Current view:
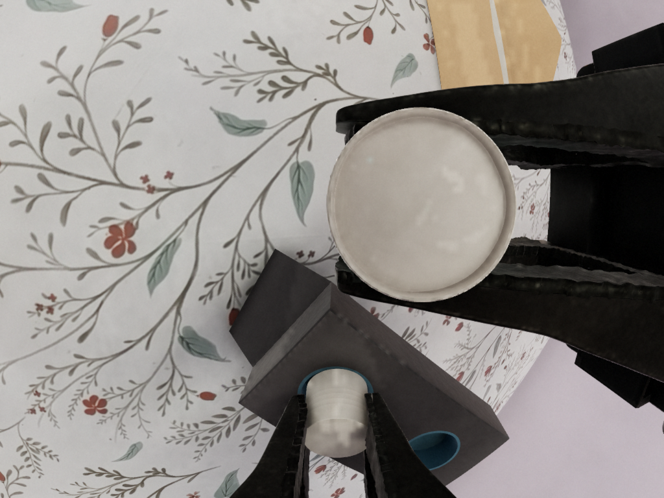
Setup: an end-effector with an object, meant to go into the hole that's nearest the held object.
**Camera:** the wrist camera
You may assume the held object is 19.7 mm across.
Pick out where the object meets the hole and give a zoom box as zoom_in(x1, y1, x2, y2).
zoom_in(250, 330, 410, 490)
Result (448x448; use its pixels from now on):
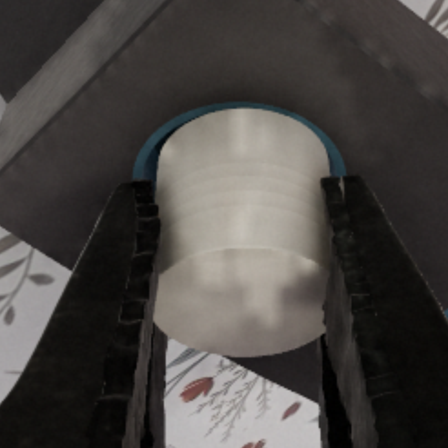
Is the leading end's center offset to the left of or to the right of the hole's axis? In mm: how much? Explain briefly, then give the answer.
Leading end at (243, 169), hole at (239, 188)
Gap along the axis ≈ 1.9 mm
Pushed straight in, it lands at (243, 159)
Its miss has a component of 3.8 px to the right
Scale that way ≈ 8.44 px/mm
Offset = 3.8 / 8.44 = 0.5 mm
Answer: 0.5 mm right
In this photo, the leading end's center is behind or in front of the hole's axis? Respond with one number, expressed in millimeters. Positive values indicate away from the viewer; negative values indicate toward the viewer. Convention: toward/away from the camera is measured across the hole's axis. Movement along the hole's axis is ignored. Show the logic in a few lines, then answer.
Leading end at (243, 169), hole at (239, 188)
Gap along the axis ≈ 1.9 mm
Pushed straight in, it lands at (243, 159)
Its miss has a component of 28.6 px toward the viewer
Scale that way ≈ 6.37 px/mm
Offset = 28.6 / 6.37 = 4.5 mm
Answer: -4.5
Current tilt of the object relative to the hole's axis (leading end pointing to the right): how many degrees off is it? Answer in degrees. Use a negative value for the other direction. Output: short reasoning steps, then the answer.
Leading end at (243, 169)
20 mm back along its center line: (245, 304)
If it were straight, that would be at (242, 288)
The difference has a component of 3.1 px to the right
At about 10.16 px/mm, that's 3.1 / 10.16 = 0.3 mm
Its tail end leans asin(0.3 / 20) = 1° that way, so its leading end points to the left
Answer: -1
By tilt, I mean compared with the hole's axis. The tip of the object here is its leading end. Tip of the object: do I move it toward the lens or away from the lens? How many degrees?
Away from the lens, 7°
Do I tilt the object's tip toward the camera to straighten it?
No.
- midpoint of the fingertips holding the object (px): (239, 220)
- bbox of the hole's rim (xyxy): [141, 110, 337, 256]
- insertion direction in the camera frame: [0.02, -0.23, 0.97]
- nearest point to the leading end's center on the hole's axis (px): (239, 197)
